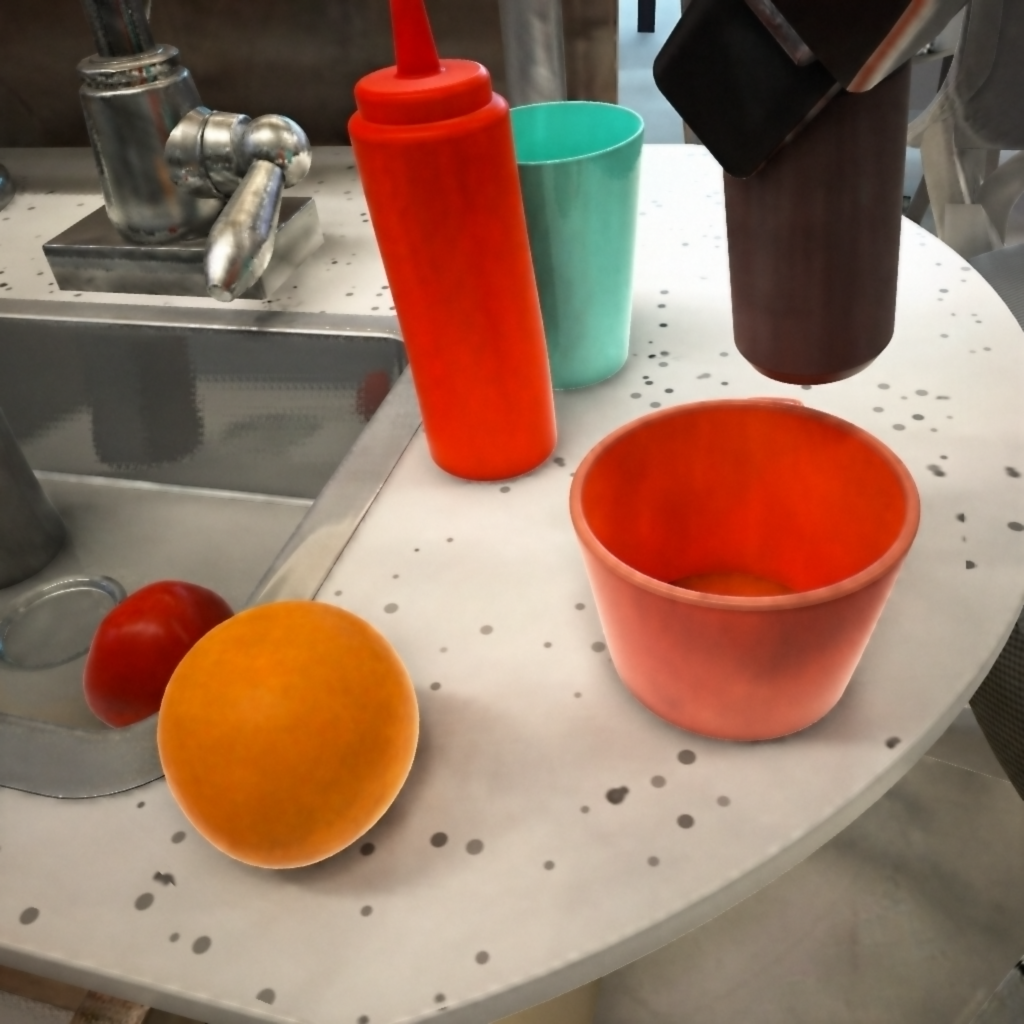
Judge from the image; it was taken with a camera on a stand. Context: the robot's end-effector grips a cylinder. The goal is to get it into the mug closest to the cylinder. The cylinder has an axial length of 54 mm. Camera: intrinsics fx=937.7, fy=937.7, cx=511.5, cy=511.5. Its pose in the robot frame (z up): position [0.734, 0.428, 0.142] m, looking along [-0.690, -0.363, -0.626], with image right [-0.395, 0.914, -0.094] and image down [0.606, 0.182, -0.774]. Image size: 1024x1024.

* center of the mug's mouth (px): (737, 489)
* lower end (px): (812, 348)
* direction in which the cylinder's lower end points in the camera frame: [0.21, 0.72, 0.66]
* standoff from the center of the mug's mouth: 11.9 mm
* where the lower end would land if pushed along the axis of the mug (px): (805, 403)
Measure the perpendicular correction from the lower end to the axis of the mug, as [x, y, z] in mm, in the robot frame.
[29.6, -6.1, 0.0]
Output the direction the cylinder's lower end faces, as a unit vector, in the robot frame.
[-0.10, 0.09, -0.99]
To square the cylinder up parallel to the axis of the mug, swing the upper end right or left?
right
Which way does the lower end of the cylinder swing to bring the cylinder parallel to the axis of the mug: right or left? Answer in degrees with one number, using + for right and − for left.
-6
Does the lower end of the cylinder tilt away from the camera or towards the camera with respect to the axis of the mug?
away
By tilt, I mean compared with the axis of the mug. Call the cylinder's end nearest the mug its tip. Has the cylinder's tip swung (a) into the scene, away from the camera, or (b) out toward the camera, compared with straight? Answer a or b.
a
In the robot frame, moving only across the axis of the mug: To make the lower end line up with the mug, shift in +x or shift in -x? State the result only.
+x
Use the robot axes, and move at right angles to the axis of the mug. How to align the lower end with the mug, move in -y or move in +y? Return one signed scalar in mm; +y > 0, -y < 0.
-6.1
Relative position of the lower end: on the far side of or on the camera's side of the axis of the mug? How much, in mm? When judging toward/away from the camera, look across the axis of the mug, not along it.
far side, 28.4 mm
